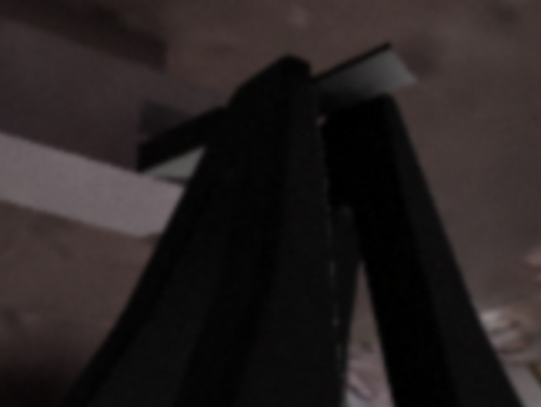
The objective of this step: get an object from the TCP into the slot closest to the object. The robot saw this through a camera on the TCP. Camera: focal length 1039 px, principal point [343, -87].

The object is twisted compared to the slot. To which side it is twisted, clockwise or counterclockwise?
Counterclockwise
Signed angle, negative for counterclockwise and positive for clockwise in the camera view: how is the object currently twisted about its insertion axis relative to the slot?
-13°
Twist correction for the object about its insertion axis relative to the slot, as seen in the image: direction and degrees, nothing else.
clockwise 13°
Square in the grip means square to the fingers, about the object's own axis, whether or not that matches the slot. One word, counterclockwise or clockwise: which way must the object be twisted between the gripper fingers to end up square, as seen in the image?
clockwise
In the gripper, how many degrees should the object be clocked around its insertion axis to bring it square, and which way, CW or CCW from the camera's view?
14° CW
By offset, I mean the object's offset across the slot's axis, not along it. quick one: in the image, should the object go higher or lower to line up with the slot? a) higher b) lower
a
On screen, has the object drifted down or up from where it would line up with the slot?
Down
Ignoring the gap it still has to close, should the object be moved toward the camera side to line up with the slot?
No
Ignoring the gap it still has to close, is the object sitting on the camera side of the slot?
Yes
